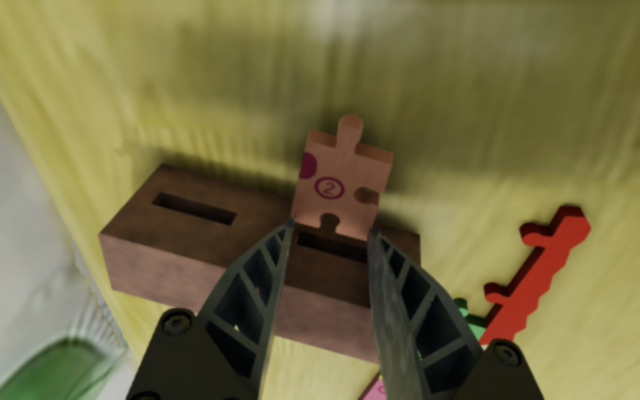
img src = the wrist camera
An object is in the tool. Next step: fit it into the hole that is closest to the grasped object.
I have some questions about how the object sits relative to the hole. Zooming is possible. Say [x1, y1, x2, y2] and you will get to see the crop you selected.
[210, 80, 430, 300]
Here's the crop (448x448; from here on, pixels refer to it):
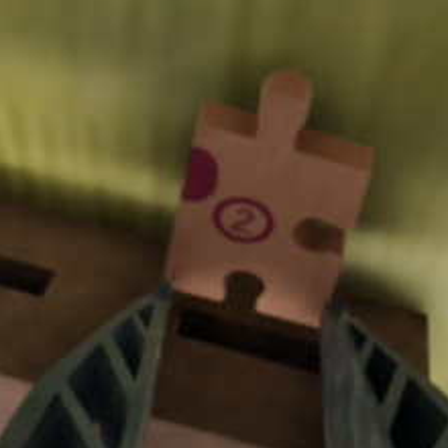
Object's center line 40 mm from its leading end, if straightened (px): (299, 115)
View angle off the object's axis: 41 degrees
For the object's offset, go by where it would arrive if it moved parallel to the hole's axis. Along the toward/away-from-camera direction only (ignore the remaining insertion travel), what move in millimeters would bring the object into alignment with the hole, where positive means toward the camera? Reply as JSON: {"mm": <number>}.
{"mm": 2.1}
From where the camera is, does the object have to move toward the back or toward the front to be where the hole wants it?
front
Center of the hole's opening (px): (258, 342)
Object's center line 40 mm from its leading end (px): (299, 130)
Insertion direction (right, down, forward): [-0.20, 0.73, 0.65]
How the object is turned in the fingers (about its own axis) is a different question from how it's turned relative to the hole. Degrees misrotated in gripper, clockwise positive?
+8°
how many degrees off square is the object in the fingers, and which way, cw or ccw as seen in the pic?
8° cw
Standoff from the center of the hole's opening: 8.6 mm
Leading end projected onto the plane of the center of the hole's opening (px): (234, 325)
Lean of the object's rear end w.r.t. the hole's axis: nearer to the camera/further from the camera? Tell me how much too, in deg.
Nearer, 6 degrees
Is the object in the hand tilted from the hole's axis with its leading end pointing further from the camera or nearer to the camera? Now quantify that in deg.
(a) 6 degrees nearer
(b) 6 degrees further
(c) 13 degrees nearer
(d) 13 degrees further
b
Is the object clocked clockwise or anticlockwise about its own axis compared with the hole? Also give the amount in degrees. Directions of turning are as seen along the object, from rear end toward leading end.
Anticlockwise, 1 degree
